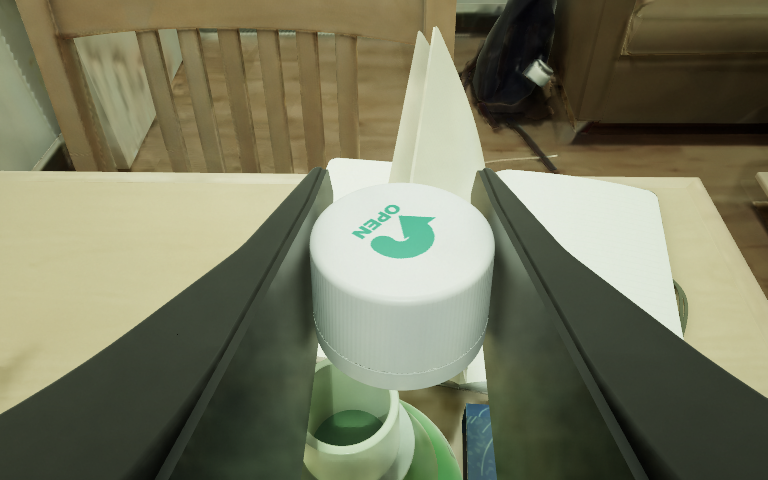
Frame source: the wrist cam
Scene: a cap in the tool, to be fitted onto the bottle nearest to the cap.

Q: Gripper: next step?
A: Tilt the cap's upper end 5° toward the camera, pivoting on its bottom. Shift the cap 12.5 mm left and 3.3 mm away from the camera. Then guide it straight on.
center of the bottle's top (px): (344, 401)
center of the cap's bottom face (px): (400, 319)
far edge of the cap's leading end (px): (392, 261)
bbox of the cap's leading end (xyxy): [315, 261, 485, 391]
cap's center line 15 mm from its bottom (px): (401, 258)
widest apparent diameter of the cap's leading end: 170 px
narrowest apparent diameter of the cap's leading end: 129 px
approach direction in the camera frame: [0.02, 0.70, 0.71]
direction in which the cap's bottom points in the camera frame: [0.01, 0.76, 0.65]
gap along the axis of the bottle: 34.2 mm
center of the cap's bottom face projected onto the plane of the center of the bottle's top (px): (400, 409)
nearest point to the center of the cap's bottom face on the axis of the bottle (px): (331, 309)
